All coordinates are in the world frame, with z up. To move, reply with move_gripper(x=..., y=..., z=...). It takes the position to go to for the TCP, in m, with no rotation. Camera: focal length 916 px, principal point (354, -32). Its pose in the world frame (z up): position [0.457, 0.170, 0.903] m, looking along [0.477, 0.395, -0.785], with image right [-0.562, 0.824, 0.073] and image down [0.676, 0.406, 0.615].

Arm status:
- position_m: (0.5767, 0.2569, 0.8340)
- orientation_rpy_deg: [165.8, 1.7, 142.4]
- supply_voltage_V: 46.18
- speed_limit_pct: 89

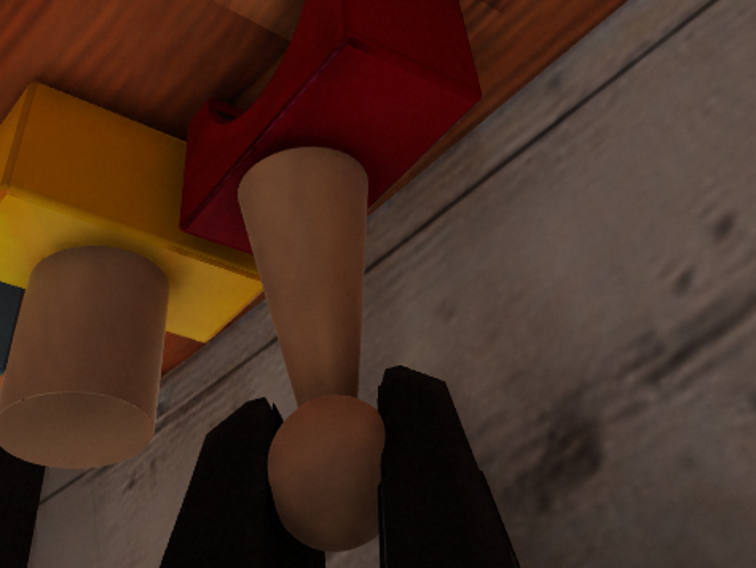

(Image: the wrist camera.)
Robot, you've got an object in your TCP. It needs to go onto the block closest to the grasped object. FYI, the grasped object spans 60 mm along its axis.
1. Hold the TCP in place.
move_gripper(x=0.5767, y=0.2569, z=0.8340)

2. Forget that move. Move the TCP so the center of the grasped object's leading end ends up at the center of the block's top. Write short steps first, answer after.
Now at (0.5767, 0.2569, 0.8340)
Move by (-0.0038, 0.0021, -0.0023)
x: 0.5767 - 0.0038 = 0.5729
y: 0.2569 + 0.0021 = 0.2590
z: 0.8340 - 0.0023 = 0.8317
Answer: move_gripper(x=0.5729, y=0.2590, z=0.8317)
